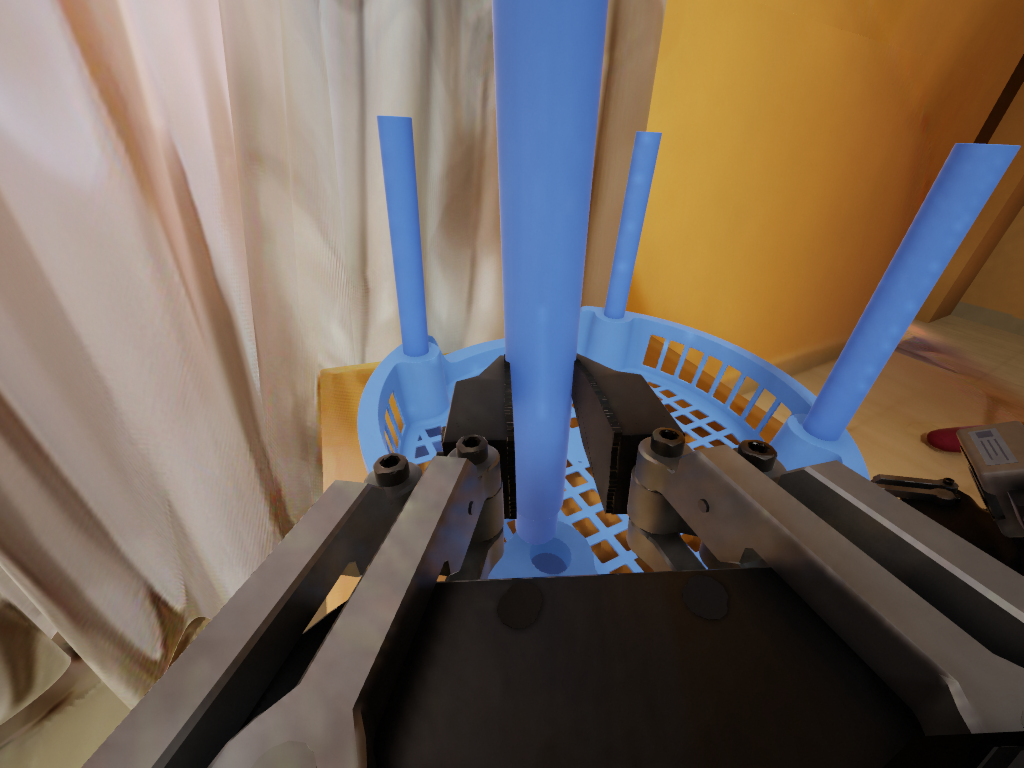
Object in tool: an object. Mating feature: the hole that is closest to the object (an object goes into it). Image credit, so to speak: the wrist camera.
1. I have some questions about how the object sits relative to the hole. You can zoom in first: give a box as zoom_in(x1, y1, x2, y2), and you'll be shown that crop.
zoom_in(370, 370, 640, 640)
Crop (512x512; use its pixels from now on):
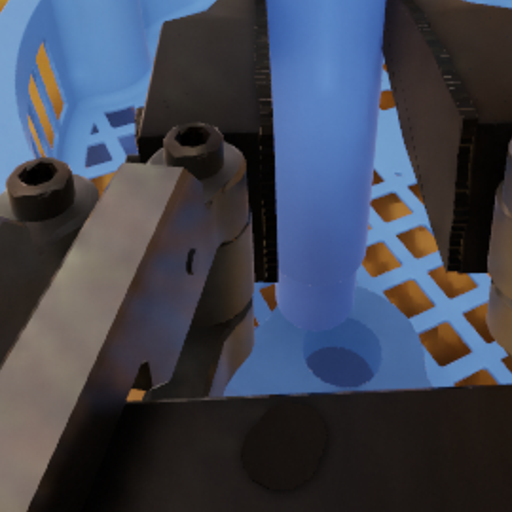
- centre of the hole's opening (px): (342, 350)
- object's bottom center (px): (315, 297)
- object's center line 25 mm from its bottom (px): (316, 228)
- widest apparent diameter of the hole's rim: 80 px
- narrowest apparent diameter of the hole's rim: 69 px
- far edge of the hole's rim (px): (345, 316)
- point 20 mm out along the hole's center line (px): (350, 294)
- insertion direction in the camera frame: [-0.04, 0.84, 0.53]
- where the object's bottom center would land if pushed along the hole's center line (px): (310, 337)
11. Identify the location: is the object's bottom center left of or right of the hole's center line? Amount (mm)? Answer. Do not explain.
left, 7.8 mm
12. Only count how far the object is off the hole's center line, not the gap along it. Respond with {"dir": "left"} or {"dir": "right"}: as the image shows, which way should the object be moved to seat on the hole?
{"dir": "right"}
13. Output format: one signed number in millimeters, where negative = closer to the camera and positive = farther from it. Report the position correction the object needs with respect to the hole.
-1.8
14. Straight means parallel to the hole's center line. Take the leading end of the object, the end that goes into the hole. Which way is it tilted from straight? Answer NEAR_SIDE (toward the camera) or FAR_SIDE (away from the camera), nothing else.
FAR_SIDE
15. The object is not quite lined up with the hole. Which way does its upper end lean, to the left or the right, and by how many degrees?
To the left, 3°
